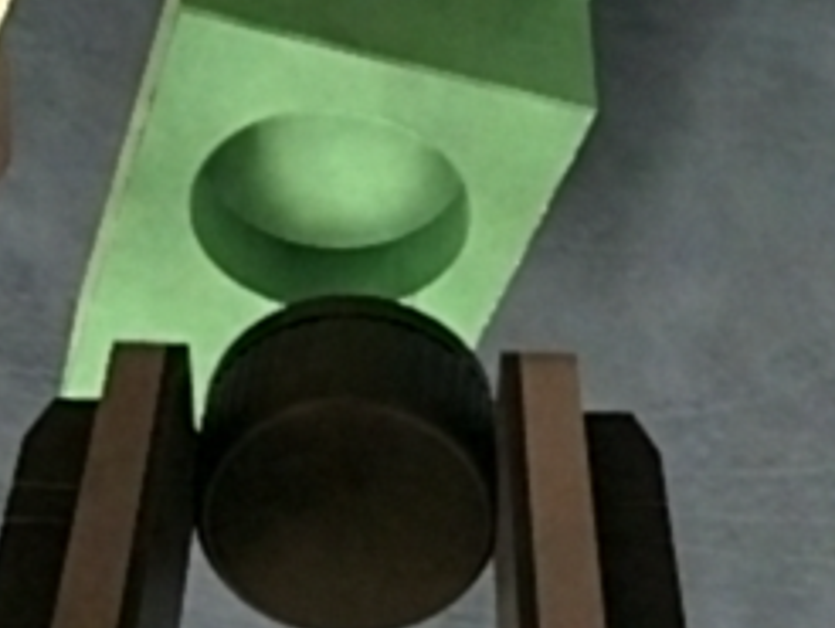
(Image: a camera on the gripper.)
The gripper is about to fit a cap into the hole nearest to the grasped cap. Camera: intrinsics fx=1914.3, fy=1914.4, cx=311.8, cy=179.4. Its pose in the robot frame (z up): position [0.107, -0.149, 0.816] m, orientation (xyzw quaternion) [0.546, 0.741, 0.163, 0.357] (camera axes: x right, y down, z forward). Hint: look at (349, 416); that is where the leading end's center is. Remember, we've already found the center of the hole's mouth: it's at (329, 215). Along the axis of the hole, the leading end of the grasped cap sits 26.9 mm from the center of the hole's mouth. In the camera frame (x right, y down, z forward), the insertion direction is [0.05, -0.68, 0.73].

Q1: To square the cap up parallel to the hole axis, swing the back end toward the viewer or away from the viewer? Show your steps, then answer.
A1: Leading end at (349, 416)
10 mm back along its center line: (348, 477)
If it were straight, that would be at (345, 497)
The difference has a component of 16.7 px toward the viewer
At about 6.51 px/mm, that's 16.7 / 6.51 = 2.6 mm
Its back end leans asin(2.6 / 10) = 15° that way, so its leading end points away from the viewer
So: away

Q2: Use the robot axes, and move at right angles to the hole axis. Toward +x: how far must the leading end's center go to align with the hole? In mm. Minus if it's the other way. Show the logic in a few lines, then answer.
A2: Move to the right ≈ -3.3 mm, along [-0.12, 0.95, -0.30]
Move away from the viewer ≈ -1.5 mm, along [0.99, 0.13, 0.00]
x: -3.3 × -0.12 + -1.5 × 0.99 = -1.1 mm
So: -1.1

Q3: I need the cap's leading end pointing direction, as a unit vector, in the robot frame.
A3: [0.29, -0.28, -0.92]

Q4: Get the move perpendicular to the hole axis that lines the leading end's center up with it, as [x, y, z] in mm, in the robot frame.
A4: [-1.1, -3.3, 1.0]

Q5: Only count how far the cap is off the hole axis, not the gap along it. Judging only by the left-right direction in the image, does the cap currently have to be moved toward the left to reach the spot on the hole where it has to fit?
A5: Yes

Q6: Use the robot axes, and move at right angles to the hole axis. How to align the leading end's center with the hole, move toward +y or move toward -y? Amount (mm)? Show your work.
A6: Move to the right ≈ -3.3 mm, along [-0.12, 0.95, -0.30]
Move away from the viewer ≈ -1.5 mm, along [0.99, 0.13, 0.00]
y: -3.3 × 0.95 + -1.5 × 0.13 = -3.3 mm
So: -y, 3.3 mm

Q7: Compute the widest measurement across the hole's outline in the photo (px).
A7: 282 px

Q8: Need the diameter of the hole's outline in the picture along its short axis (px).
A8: 202 px

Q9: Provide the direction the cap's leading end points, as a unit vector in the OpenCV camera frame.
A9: [0.02, -0.47, 0.88]

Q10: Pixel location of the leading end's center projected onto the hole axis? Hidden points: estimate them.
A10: (316, 404)

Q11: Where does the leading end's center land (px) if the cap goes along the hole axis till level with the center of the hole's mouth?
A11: (358, 226)
